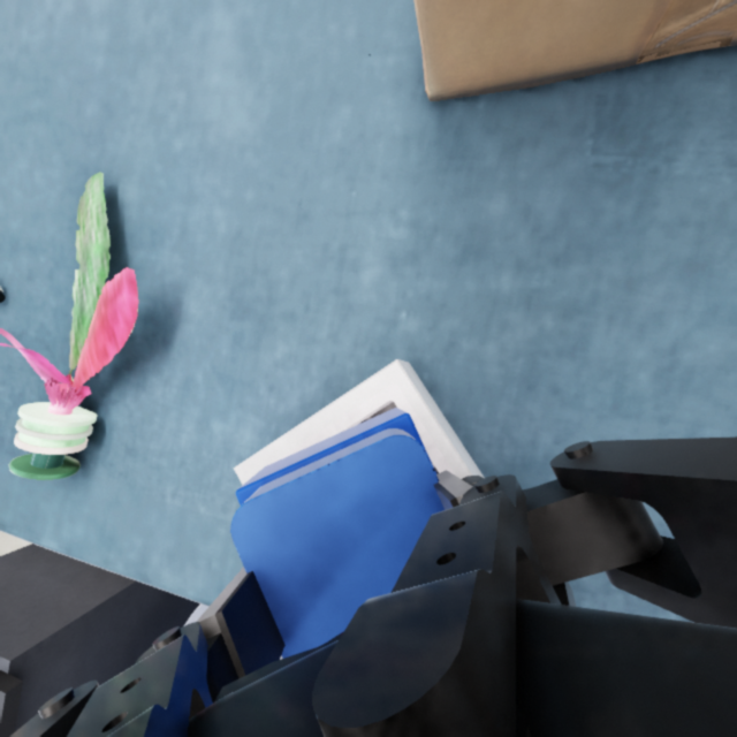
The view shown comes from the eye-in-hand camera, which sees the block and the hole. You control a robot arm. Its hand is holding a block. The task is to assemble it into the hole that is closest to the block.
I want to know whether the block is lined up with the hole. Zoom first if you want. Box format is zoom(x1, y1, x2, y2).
zoom(170, 320, 510, 660)
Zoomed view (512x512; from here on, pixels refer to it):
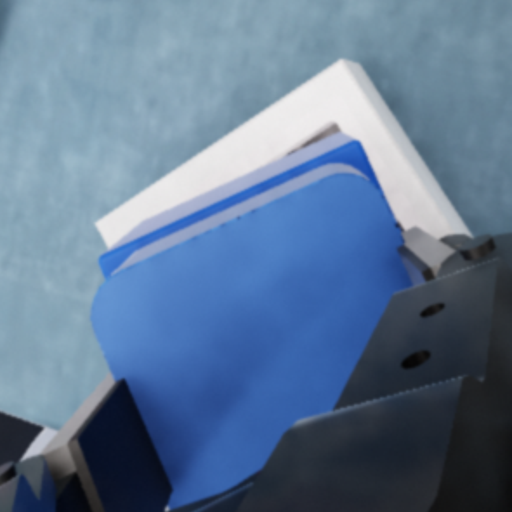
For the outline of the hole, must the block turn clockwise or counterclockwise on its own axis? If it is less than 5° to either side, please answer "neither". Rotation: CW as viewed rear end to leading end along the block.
Counterclockwise
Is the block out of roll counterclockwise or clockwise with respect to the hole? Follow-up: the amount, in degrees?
8.7° clockwise
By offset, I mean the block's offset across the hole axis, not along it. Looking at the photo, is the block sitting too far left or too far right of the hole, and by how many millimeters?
Too far left, 2 mm
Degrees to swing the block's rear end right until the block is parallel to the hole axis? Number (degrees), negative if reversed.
-14.8
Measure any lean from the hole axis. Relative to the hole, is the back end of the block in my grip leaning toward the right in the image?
Yes
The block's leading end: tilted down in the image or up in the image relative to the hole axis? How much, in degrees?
2.1° down
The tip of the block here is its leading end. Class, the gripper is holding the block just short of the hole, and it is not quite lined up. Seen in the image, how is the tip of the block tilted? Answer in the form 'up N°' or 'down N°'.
down 2.1°
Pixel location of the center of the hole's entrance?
(303, 265)
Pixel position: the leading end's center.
(286, 279)
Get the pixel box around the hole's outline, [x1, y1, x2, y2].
[168, 118, 455, 410]
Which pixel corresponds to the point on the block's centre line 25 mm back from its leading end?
(287, 310)
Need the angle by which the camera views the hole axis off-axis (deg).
21.5
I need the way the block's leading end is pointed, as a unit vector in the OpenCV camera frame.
[-0.02, 0.06, 1.00]
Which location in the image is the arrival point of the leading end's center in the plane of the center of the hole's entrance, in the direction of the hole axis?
(298, 264)
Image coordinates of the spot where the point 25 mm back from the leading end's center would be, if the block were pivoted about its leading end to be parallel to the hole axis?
(260, 313)
